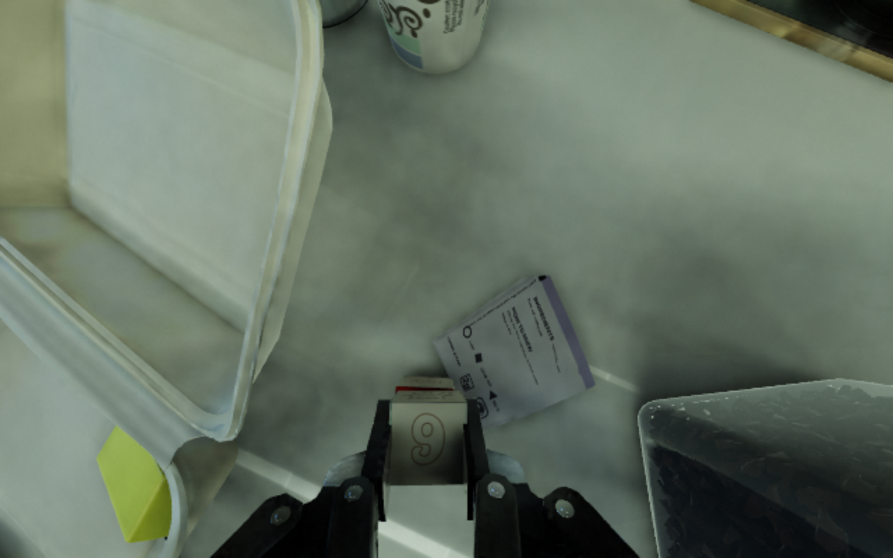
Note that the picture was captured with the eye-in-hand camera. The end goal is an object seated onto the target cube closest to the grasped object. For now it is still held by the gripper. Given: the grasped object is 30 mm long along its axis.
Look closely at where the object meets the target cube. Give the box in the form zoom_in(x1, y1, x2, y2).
zoom_in(370, 360, 510, 500)
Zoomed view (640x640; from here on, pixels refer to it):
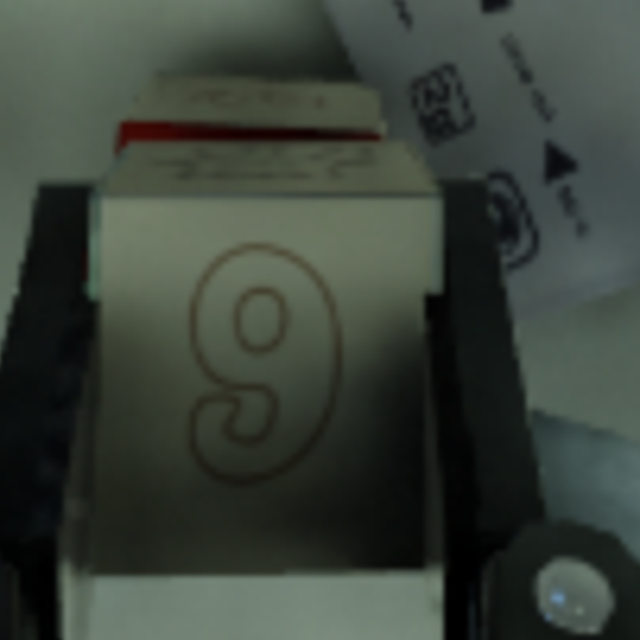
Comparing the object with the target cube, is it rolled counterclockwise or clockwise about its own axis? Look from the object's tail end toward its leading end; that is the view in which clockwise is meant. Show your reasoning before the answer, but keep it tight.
Across its leading end, its midline runs from [122, 294] to [414, 292]
Matched to the target cube, that would run from [122, 288] to [414, 297]
So it's rolled about 2° counterclockwise
Answer: Counterclockwise
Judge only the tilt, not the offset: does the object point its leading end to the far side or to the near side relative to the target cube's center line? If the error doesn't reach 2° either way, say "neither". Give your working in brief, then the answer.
Leading end at [269, 293]
30 mm back along its center line: [264, 380]
If it were straight, that would be at [253, 408]
The difference has a component of 28.5 px to the near side
At about 12.81 px/mm, that's 28.5 / 12.81 = 2.2 mm
Its tail end leans asin(2.2 / 30) = 4° that way, so its leading end points to the far side
Answer: Far side
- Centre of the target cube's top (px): [244, 269]
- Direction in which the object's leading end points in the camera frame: [-0.04, 0.19, 0.98]
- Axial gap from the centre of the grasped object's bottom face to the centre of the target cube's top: 6.8 mm
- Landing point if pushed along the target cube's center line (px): [271, 273]
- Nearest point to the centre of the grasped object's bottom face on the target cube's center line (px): [240, 289]
